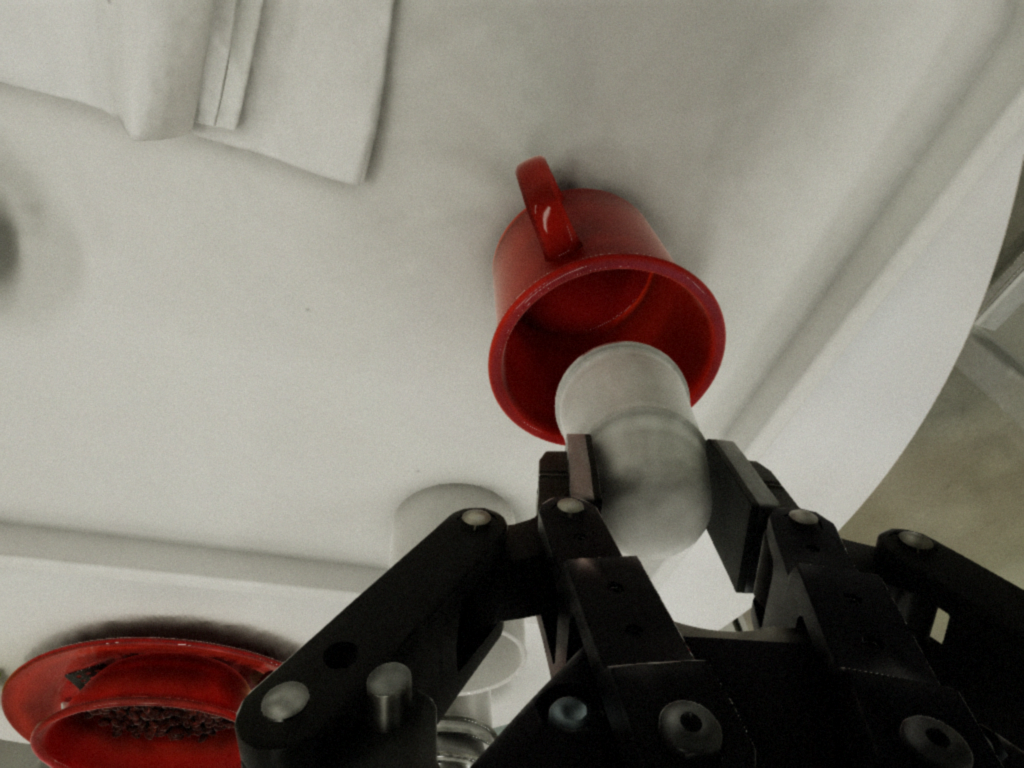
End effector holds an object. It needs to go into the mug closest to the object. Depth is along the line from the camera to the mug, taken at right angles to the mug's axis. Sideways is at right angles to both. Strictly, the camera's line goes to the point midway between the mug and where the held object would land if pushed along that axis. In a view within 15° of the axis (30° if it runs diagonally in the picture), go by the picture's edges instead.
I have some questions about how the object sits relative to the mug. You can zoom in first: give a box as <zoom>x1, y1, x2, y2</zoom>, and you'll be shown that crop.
<zoom>250, 168, 850, 768</zoom>
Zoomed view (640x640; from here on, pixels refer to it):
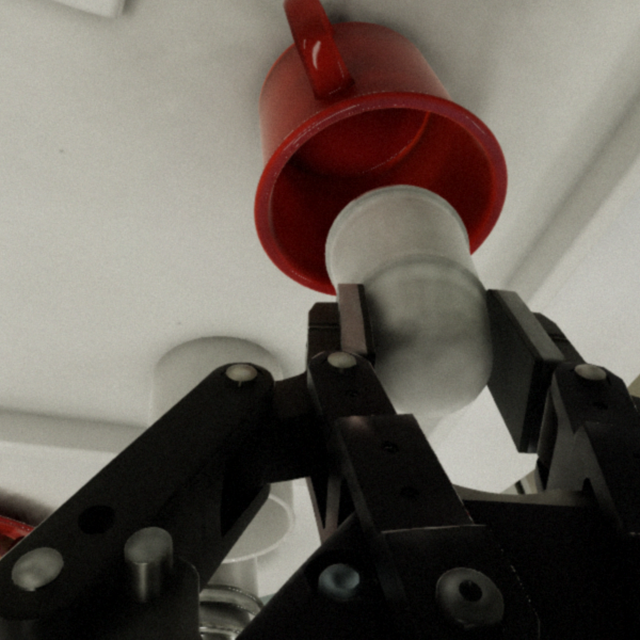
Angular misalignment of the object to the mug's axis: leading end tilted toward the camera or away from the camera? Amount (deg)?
Away, 20°
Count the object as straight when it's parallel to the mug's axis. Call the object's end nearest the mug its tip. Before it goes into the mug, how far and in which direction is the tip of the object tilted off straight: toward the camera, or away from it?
20° away from the camera
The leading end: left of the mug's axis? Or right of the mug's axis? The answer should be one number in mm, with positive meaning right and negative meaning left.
-0.2
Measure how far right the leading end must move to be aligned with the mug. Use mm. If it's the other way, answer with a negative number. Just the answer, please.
+0.2
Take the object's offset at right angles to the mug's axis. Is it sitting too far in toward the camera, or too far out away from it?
Too far in toward the camera
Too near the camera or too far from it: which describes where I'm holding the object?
Too near the camera.
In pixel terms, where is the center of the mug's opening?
(382, 210)
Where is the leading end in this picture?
(396, 252)
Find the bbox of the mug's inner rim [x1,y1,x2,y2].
[268, 109, 495, 291]
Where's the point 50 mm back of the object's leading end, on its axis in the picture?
(421, 326)
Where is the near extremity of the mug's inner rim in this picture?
(350, 115)
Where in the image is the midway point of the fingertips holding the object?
(417, 322)
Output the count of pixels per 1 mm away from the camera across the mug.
2.2
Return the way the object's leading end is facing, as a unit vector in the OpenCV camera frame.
[0.04, -0.34, 0.94]
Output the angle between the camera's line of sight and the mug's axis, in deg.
39°
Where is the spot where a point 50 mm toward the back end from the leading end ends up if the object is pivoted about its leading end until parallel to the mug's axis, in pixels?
(437, 375)
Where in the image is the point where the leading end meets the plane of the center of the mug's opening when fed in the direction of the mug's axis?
(378, 200)
